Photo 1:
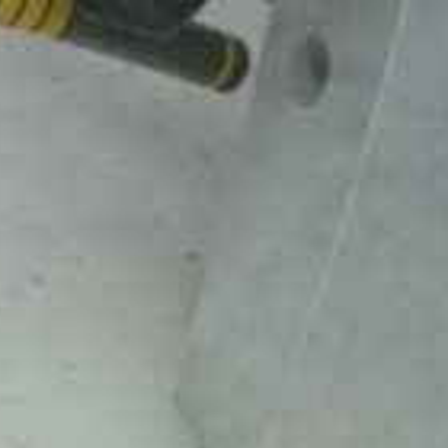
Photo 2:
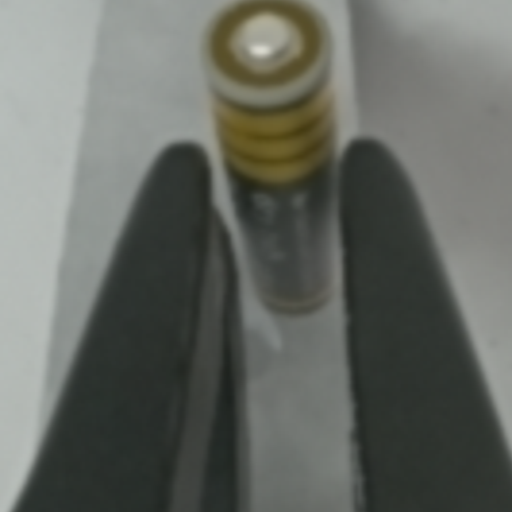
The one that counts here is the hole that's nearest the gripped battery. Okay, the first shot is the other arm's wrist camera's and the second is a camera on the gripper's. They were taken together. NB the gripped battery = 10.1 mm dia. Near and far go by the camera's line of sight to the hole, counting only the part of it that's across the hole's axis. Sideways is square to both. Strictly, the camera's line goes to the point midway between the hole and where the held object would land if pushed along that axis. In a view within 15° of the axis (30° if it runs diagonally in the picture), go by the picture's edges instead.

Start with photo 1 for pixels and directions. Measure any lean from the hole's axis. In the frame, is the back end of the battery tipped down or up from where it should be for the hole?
up
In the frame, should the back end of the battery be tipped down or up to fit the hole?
down
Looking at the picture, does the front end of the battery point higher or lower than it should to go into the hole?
lower
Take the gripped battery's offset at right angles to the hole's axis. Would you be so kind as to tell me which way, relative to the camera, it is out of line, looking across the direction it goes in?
Away from the camera
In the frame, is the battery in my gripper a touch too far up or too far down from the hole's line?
down
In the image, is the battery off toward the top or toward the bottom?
Bottom
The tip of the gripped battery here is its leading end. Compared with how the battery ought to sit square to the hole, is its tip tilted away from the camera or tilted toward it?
Away from the camera
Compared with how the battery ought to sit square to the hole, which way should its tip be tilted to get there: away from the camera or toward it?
Toward it
